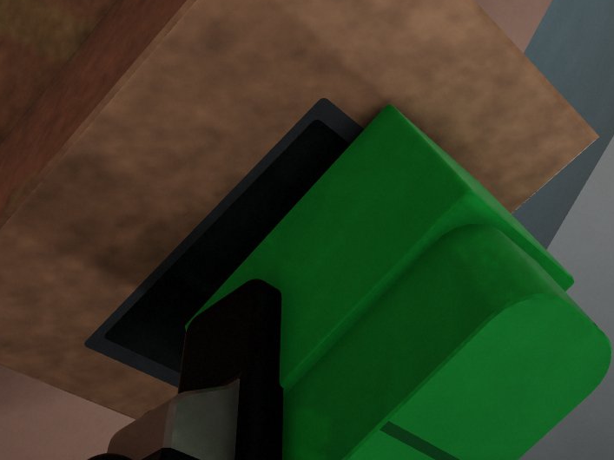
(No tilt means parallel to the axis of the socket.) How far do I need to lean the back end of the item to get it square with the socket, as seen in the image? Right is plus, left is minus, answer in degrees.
-4°

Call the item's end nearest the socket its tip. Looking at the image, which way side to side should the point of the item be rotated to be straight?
Right

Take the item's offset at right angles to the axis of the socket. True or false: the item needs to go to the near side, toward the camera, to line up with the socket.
False

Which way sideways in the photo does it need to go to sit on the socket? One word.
left

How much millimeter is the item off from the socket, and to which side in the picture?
14.9 mm to the right

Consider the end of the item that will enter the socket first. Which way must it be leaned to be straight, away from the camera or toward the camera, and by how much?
Toward the camera, 4°

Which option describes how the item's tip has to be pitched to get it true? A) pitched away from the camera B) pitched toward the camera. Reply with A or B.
B

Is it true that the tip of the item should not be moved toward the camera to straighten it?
No
